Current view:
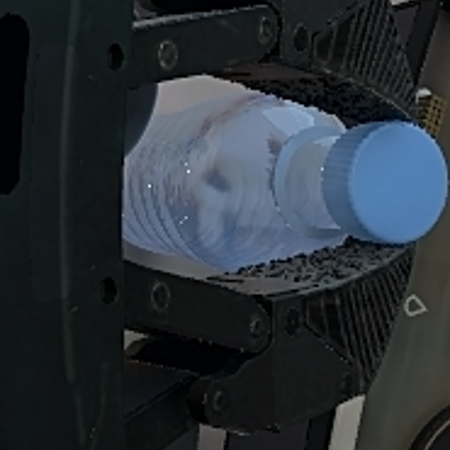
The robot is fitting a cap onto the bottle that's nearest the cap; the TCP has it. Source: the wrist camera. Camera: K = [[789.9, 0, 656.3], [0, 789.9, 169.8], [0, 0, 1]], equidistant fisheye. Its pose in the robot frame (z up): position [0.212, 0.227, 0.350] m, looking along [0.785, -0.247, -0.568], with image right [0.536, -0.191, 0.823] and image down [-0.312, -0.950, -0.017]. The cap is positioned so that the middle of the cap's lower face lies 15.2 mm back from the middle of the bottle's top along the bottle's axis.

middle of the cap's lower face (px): [372, 182]
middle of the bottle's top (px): [341, 182]
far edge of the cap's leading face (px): [420, 181]
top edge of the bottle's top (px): [341, 135]
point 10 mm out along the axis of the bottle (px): [362, 182]
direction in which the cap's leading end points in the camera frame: [-0.79, 0.00, 0.62]
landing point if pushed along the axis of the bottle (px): [341, 182]
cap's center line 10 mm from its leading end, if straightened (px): [394, 181]

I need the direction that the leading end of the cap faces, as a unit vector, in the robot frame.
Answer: [0.06, -0.01, -1.00]

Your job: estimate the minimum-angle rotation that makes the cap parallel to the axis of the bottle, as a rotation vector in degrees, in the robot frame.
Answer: [0, 4, 0]

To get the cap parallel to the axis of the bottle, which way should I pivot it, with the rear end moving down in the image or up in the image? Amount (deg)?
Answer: up, 1°

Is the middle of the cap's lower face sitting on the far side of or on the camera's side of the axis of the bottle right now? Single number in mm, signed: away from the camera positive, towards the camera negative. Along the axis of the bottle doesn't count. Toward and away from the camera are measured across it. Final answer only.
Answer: 0

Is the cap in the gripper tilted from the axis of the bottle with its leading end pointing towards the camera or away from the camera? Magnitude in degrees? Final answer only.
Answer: away, 3°
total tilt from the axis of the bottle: 4°
